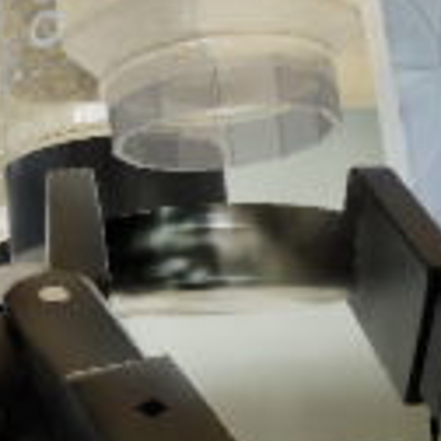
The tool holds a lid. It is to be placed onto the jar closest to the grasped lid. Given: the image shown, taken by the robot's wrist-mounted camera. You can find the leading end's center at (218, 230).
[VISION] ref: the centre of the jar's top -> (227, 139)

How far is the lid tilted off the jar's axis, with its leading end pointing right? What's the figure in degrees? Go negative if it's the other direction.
3
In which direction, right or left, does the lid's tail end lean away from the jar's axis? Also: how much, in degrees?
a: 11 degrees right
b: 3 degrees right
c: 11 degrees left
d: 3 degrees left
d
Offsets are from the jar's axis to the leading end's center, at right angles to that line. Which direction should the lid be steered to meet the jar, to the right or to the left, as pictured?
It should be steered to the right.
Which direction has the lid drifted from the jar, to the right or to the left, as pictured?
It has drifted to the left.
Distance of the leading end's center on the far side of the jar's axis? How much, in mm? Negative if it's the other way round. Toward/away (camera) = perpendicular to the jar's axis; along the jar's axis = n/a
-2.9
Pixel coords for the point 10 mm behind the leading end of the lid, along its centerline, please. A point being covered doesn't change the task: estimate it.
(221, 293)
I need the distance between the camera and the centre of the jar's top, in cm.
18.0 cm
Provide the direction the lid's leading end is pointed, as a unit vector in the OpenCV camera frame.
[-0.02, -0.98, 0.20]
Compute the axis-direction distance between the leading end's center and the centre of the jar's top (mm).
15.4 mm
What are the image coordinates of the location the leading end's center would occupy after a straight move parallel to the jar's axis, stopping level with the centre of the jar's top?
(208, 137)
